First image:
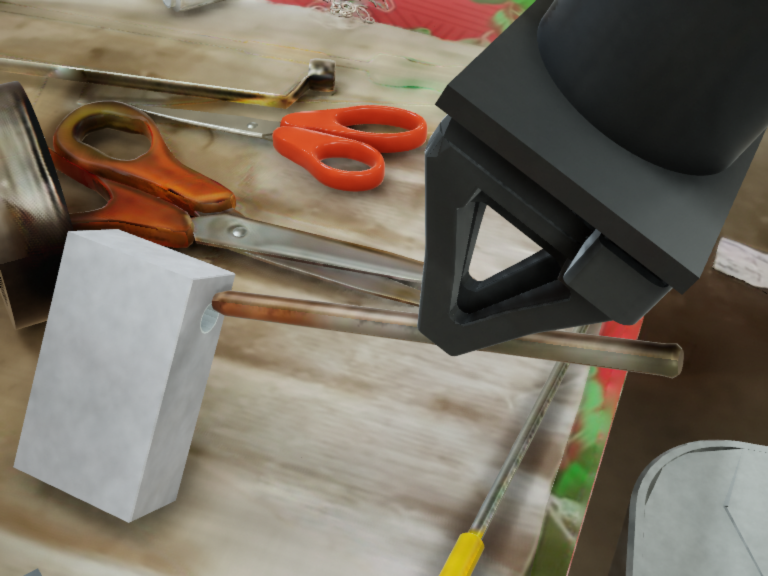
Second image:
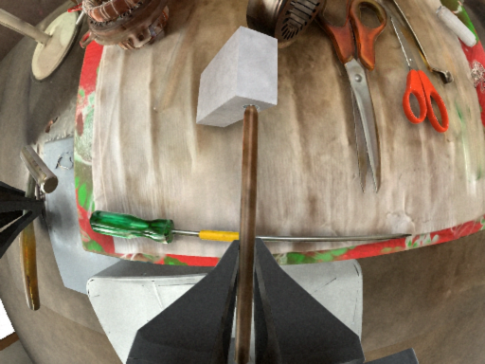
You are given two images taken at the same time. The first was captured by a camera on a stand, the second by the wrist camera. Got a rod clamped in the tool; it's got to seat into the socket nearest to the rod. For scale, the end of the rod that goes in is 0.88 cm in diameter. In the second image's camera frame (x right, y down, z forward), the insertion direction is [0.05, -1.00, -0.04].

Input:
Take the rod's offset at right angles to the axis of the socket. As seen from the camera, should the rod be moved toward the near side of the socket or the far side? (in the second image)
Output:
far
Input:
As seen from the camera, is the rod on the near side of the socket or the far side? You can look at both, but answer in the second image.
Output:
near
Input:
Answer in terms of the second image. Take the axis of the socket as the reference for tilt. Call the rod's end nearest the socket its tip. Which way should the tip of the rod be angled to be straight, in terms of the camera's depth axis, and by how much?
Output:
Toward the camera, 15°
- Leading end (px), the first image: (217, 302)
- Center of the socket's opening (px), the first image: (209, 317)
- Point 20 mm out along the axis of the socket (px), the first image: (259, 337)
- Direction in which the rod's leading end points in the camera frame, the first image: [-0.89, -0.10, 0.45]
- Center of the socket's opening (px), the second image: (250, 107)
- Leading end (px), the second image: (251, 108)
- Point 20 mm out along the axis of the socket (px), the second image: (249, 136)
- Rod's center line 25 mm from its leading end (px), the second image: (250, 144)
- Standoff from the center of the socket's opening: 3.0 mm
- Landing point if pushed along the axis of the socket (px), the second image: (251, 103)
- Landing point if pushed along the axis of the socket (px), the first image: (209, 299)
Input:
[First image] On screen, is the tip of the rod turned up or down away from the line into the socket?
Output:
down
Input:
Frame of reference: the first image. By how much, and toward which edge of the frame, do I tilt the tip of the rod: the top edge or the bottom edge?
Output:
11° toward the top edge
